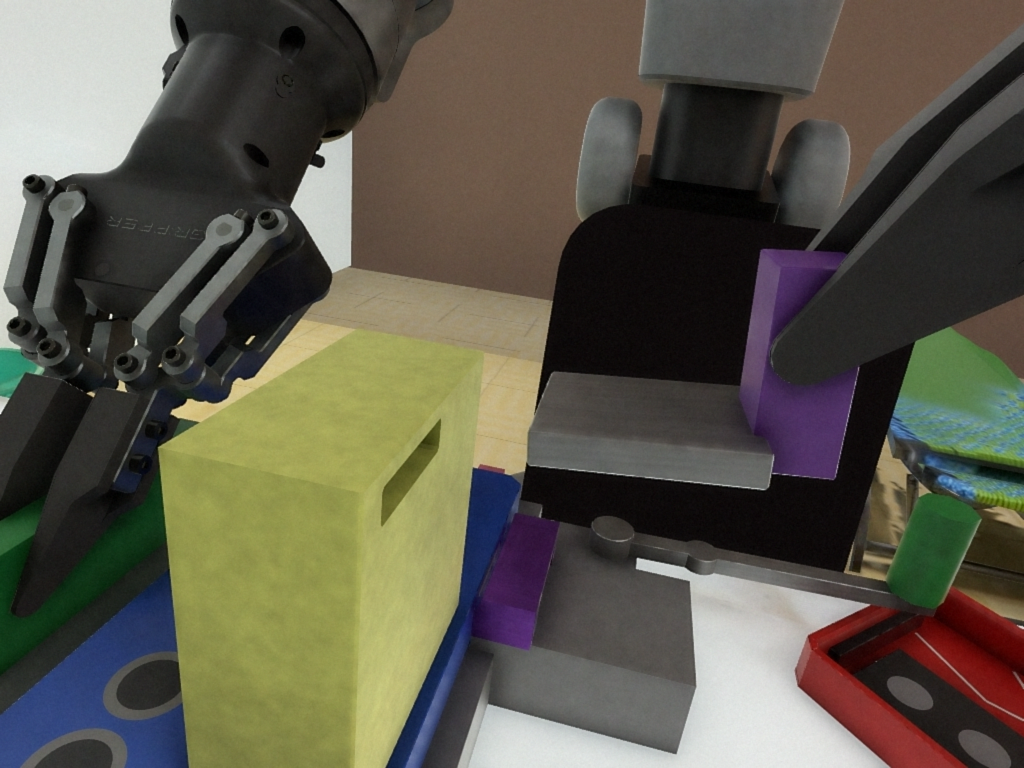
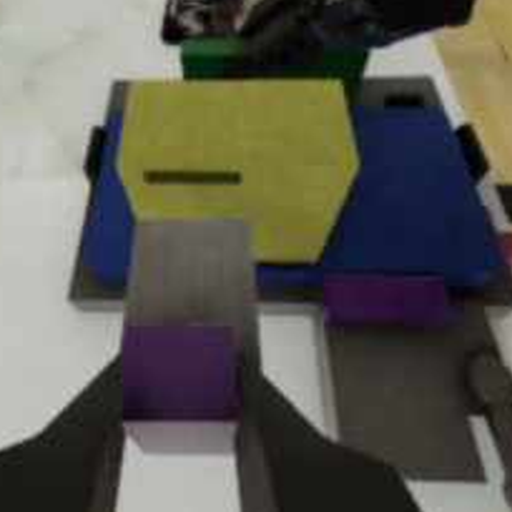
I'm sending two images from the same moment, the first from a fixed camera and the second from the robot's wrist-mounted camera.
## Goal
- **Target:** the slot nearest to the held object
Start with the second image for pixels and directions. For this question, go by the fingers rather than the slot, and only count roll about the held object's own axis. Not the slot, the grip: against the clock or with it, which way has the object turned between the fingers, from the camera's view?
against
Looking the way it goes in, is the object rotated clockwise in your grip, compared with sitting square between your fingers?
No
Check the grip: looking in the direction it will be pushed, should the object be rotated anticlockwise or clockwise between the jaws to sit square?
It should be rotated clockwise between the jaws.
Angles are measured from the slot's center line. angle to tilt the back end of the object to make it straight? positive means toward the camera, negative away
-6°
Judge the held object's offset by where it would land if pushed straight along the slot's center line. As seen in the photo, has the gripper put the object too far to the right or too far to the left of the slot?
It has put it too far to the right.
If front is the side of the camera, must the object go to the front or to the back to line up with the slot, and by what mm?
To the back, 14 mm.
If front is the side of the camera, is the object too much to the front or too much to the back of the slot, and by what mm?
Too much to the front, 14 mm.
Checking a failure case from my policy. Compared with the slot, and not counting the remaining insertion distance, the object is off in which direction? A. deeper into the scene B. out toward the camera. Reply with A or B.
B
